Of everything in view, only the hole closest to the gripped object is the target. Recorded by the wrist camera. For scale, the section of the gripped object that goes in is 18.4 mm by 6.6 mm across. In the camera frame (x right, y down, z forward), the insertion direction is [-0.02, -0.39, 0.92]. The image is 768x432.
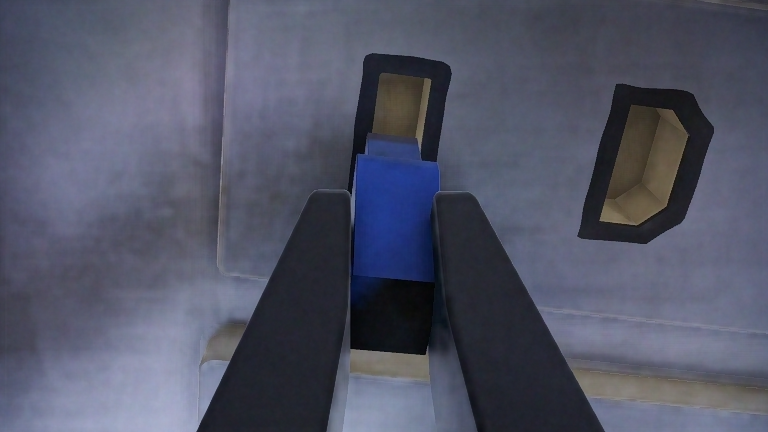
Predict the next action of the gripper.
Tilt the gripped object's tail end 8° toward the camera, pivoting on its leading end. Shift the gripped object 2.4 mm right and 5.1 mm toward the camera. Then guide it straight in.
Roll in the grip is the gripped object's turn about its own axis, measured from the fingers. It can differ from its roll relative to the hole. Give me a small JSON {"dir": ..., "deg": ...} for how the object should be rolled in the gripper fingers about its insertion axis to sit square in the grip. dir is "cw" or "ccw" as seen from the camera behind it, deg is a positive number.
{"dir": "ccw", "deg": 6}
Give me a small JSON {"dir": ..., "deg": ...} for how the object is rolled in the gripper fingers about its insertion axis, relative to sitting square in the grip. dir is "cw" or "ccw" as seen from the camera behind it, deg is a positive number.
{"dir": "cw", "deg": 6}
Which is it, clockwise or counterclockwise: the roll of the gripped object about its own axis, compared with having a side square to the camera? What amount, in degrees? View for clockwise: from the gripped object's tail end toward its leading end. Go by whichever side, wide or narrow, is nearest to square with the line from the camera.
clockwise, 11°
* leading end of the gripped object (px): (383,197)
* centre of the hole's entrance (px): (396,142)
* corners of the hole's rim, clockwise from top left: (379,71), (433,78), (412,207), (362,201)
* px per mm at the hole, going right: 7.0
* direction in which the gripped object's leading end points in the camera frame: [-0.03, -0.51, 0.86]
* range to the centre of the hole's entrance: 10.2 cm
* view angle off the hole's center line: 17°
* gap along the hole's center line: 8.3 mm
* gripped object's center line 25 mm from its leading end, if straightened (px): (387,285)
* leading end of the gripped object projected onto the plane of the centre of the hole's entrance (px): (382,176)
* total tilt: 8°
